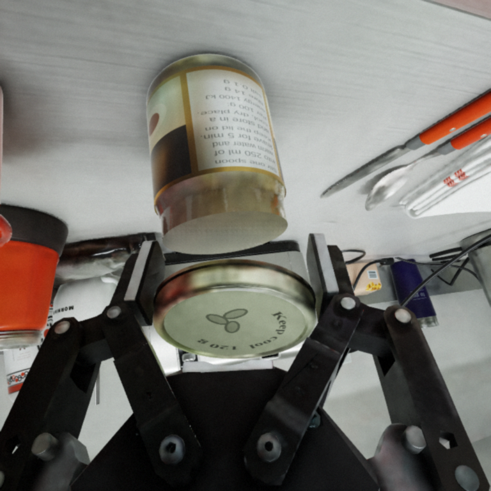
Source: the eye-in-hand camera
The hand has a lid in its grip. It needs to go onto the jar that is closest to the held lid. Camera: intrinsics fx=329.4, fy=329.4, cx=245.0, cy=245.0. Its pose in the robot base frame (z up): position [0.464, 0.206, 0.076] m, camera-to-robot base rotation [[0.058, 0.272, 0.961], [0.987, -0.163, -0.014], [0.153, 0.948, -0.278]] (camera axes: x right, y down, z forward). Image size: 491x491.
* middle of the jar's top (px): [226, 236]
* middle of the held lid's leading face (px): [235, 307]
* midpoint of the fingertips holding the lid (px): [235, 238]
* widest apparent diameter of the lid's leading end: 161 px
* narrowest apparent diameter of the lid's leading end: 81 px
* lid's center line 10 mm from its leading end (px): [235, 326]
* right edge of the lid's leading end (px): [315, 303]
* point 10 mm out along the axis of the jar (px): [228, 253]
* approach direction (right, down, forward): [-0.15, -0.95, 0.28]
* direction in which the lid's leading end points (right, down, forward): [-0.01, -0.77, 0.64]
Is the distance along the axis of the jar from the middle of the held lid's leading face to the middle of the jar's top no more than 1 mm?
no
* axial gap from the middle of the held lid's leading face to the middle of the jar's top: 39.3 mm
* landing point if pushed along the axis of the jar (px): [224, 229]
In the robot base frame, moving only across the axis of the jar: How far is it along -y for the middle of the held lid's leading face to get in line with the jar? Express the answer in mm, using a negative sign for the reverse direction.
+0.3
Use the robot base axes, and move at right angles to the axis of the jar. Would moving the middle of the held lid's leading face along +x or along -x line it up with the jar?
+x
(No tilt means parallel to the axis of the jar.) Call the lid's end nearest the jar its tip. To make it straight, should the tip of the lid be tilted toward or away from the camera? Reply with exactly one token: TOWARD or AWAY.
TOWARD
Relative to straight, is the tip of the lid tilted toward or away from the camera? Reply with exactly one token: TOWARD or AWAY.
AWAY
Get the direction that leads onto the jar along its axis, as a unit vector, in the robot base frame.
[0.00, 0.00, -1.00]
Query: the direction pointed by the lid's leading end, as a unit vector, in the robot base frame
[0.41, 0.10, -0.91]
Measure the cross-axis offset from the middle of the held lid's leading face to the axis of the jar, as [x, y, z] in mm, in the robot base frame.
[11.8, -0.3, 0.0]
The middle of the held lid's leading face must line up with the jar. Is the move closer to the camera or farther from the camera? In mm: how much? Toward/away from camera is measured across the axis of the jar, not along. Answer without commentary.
11.8 mm farther
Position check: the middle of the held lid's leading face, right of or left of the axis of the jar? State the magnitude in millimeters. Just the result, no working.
0.6 mm left
